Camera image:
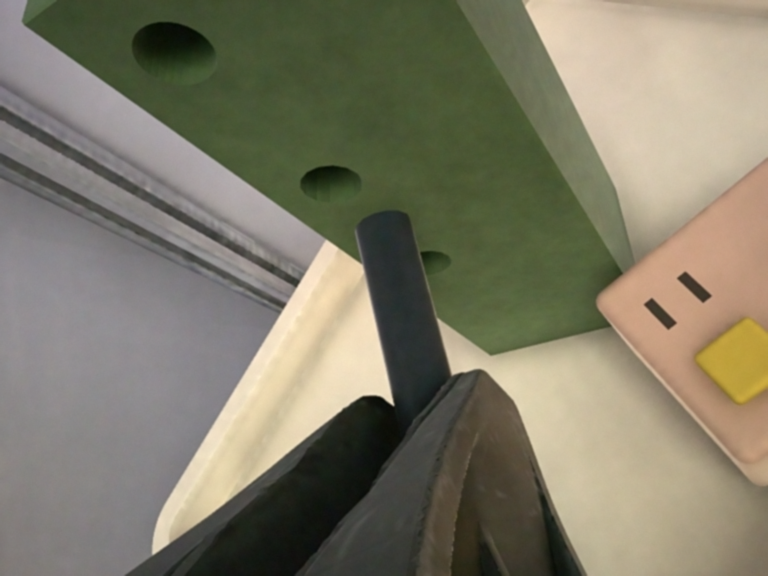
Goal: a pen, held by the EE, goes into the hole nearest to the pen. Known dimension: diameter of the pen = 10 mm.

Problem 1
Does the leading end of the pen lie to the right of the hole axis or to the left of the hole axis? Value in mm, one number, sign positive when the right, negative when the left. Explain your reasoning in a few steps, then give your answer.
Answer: Leading end at (382, 225), hole at (331, 184)
Gap along the axis ≈ 10.5 mm
Pushed straight in, it lands at (379, 176)
Its miss has a component of 48.7 px to the right
Scale that way ≈ 5.45 px/mm
Offset = 48.7 / 5.45 = 8.9 mm
=> 8.9
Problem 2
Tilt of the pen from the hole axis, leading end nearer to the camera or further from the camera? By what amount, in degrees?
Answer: 2 degrees nearer
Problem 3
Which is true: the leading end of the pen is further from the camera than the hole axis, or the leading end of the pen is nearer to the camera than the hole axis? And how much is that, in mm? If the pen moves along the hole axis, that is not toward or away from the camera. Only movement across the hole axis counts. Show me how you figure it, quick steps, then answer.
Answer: Leading end at (382, 225), hole at (331, 184)
Gap along the axis ≈ 10.5 mm
Pushed straight in, it lands at (379, 176)
Its miss has a component of 6.6 px nearer to the camera
Scale that way ≈ 3.26 px/mm
Offset = 6.6 / 3.26 = 2.0 mm
=> 2.0 mm nearer
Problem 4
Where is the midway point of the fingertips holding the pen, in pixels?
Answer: (399, 379)
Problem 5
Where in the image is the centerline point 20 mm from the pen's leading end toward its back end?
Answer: (408, 330)
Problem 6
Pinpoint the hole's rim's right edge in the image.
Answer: (362, 183)
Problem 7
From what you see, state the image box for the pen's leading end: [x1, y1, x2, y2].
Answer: [355, 210, 410, 239]
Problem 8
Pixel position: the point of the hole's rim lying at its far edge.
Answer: (333, 202)
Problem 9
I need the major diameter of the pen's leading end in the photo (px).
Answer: 57
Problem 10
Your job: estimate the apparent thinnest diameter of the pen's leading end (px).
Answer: 27
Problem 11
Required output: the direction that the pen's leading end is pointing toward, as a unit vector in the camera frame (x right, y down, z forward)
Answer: [-0.21, -0.89, 0.40]
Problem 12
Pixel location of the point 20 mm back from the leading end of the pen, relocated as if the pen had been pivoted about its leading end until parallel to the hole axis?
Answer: (389, 331)
